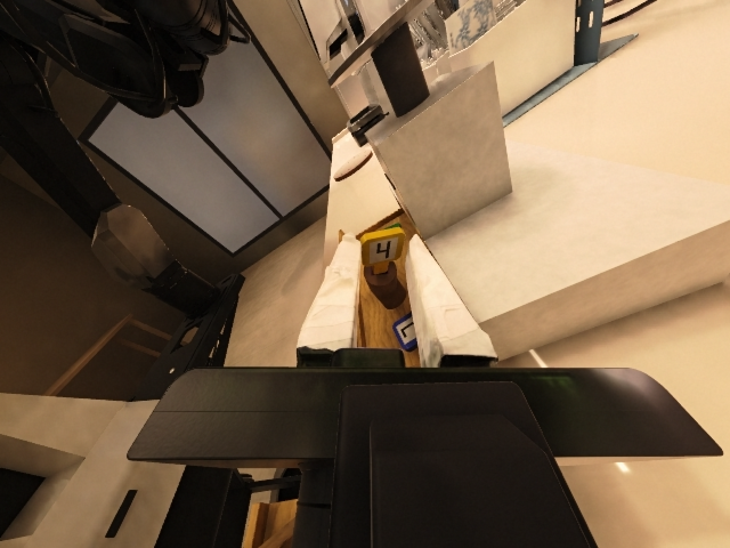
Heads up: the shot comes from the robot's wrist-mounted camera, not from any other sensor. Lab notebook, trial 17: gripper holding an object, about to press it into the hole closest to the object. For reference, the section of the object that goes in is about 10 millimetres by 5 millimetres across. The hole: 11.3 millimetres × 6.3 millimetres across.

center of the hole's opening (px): x=379, y=270
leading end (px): x=379, y=271
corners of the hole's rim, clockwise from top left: x=371, y=266, x=387, y=265, x=387, y=273, x=372, y=274
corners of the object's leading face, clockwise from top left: x=372, y=270, x=384, y=268, x=386, y=272, x=374, y=275
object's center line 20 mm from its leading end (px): x=381, y=254
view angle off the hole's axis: 24°
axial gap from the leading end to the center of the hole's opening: 2.2 mm
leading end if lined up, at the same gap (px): x=379, y=268
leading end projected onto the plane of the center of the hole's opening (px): x=379, y=273
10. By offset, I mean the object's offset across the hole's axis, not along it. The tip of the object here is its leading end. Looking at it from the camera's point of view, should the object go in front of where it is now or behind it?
behind
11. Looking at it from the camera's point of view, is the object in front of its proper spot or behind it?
front
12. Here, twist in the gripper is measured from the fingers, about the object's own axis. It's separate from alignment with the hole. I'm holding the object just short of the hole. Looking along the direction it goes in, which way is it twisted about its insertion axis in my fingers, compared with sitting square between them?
Counterclockwise
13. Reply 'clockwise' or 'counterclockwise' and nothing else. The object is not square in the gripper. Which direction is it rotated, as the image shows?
counterclockwise
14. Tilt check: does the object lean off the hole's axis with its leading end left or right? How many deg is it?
10° left
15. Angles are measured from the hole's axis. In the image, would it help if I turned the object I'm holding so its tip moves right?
Yes
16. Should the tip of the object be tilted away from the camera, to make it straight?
Yes
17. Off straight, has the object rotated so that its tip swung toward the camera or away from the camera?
Toward the camera
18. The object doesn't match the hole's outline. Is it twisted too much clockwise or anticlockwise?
anticlockwise
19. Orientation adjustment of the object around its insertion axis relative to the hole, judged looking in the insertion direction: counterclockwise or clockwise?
clockwise
